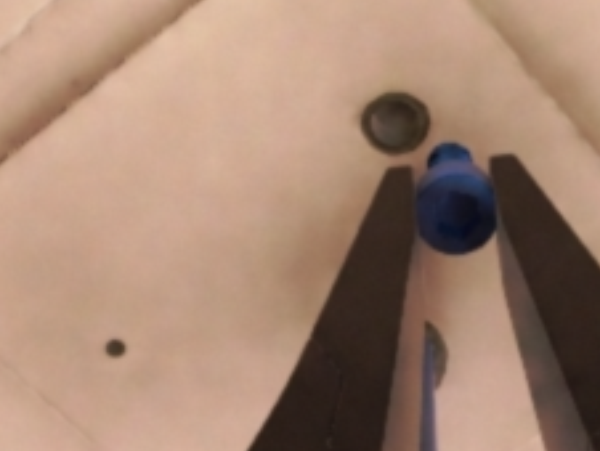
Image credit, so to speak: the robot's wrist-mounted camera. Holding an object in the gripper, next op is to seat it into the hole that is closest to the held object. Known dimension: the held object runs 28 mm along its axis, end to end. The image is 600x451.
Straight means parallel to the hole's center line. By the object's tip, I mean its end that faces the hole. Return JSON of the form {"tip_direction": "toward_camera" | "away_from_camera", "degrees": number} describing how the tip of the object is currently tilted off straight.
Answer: {"tip_direction": "away_from_camera", "degrees": 7.7}

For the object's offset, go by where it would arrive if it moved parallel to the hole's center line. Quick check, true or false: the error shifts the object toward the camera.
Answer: False

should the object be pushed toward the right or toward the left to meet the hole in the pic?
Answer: toward the left

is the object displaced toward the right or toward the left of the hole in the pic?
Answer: toward the right
